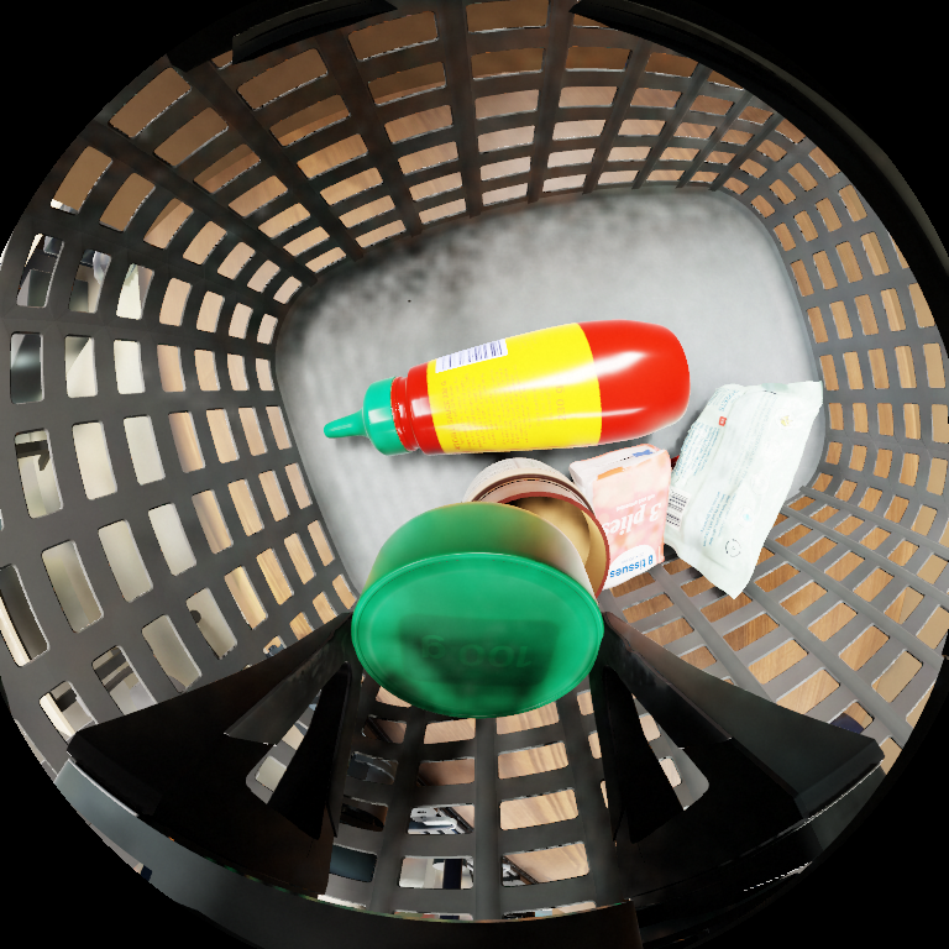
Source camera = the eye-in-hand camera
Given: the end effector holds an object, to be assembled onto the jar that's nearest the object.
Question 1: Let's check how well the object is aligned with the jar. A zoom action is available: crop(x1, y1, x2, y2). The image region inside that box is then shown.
crop(260, 380, 650, 770)
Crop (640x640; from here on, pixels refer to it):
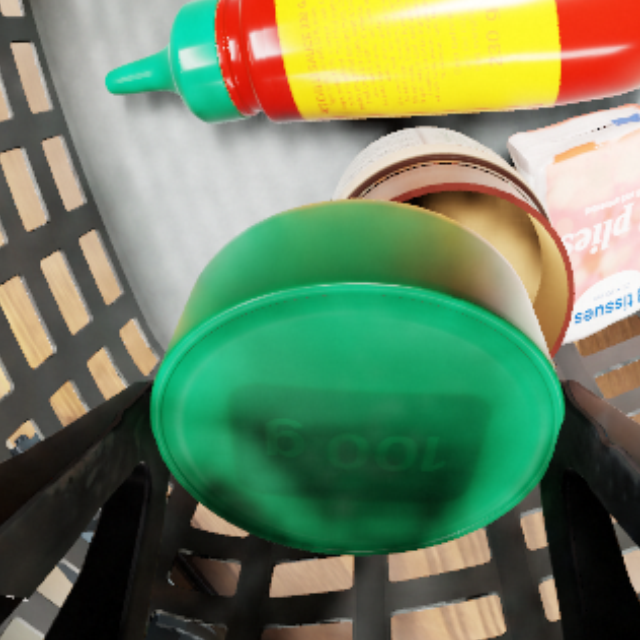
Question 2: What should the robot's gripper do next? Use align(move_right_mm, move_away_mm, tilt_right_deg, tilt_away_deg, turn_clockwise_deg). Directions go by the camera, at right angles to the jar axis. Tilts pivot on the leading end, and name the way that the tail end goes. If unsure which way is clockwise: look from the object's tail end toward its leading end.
align(20.3, 3.2, 1, -12, 0)
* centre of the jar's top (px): (451,309)
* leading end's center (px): (358,358)
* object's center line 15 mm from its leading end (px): (357,415)
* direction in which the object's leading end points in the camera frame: [0.02, -0.36, 0.93]
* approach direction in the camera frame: [0.03, -0.16, 0.99]
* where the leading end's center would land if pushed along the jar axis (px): (361,308)
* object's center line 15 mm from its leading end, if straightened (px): (356,401)
